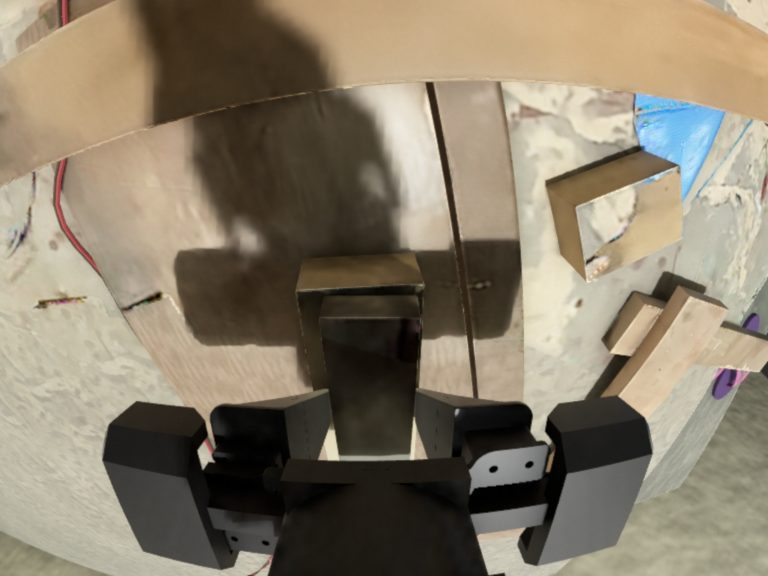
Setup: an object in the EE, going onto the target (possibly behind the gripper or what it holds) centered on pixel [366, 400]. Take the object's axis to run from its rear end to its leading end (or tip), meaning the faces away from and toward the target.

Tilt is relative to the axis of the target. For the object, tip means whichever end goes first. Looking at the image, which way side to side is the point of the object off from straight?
Right

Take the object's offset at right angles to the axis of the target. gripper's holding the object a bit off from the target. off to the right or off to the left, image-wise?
to the right

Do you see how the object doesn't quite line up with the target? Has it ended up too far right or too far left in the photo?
It's ended up too far right.

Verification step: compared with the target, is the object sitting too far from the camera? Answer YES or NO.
NO

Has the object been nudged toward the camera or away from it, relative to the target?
Toward it
